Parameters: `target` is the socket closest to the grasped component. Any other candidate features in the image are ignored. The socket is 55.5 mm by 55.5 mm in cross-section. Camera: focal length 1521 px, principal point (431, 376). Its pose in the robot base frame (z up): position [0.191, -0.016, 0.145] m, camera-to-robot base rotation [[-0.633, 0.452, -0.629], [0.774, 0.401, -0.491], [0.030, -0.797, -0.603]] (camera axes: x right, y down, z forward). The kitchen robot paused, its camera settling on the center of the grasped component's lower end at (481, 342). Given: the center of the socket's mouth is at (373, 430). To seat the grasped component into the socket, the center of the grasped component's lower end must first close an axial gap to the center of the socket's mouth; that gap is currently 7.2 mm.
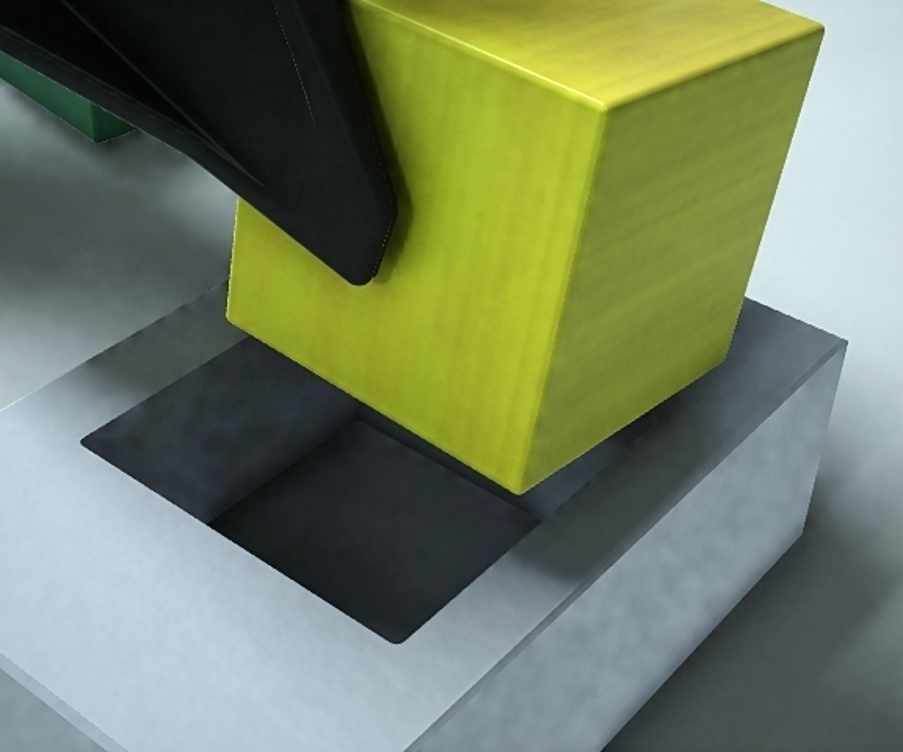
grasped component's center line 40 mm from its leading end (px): (537, 68)
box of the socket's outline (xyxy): [76, 270, 659, 647]
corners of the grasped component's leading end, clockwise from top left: (222, 321), (453, 224), (726, 363), (518, 500)
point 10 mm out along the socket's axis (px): (374, 370)
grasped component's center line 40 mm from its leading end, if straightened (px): (497, 76)
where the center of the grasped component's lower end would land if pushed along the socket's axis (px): (478, 384)

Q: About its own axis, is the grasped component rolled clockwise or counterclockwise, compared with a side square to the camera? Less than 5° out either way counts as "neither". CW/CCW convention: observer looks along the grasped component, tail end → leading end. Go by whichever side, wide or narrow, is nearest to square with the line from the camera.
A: clockwise

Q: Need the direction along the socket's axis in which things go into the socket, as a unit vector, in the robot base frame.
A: [0.00, 0.00, -1.00]

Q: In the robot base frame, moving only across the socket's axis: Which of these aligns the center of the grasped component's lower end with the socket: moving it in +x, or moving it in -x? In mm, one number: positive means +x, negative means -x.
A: +17

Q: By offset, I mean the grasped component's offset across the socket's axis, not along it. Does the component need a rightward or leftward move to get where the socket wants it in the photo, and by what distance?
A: Leftward, 14 mm

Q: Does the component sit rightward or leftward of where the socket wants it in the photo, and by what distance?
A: Rightward, 14 mm

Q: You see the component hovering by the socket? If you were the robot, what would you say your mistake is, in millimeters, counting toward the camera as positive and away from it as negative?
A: -11 mm

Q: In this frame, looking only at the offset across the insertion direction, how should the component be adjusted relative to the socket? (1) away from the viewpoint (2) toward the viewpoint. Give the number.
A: 2

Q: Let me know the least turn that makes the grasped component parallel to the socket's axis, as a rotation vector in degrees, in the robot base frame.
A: [3, 8, 0]

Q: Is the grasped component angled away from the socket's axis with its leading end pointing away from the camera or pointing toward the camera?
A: toward

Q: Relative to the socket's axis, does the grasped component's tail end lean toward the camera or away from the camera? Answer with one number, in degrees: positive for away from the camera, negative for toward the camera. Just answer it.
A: +5.0
